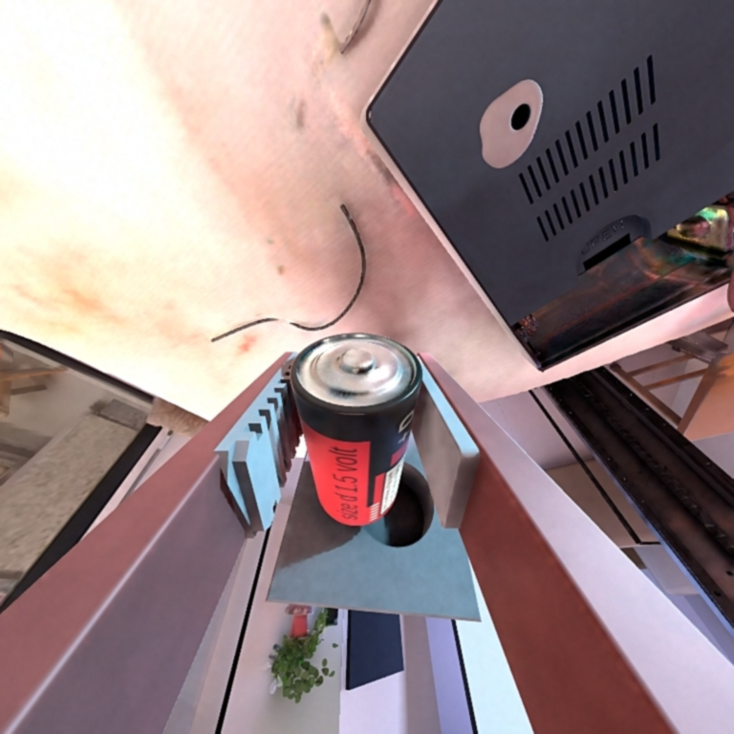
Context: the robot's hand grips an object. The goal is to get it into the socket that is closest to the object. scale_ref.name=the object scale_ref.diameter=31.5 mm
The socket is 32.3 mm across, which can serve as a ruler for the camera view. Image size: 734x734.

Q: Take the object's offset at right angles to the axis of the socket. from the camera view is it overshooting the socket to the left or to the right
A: to the left
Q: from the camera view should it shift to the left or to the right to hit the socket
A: to the right
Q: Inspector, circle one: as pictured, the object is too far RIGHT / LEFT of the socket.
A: Left
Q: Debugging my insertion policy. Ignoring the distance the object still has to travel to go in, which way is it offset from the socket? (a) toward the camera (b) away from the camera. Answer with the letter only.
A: b
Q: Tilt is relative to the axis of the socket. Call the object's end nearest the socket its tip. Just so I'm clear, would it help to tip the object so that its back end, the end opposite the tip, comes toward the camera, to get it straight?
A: Yes
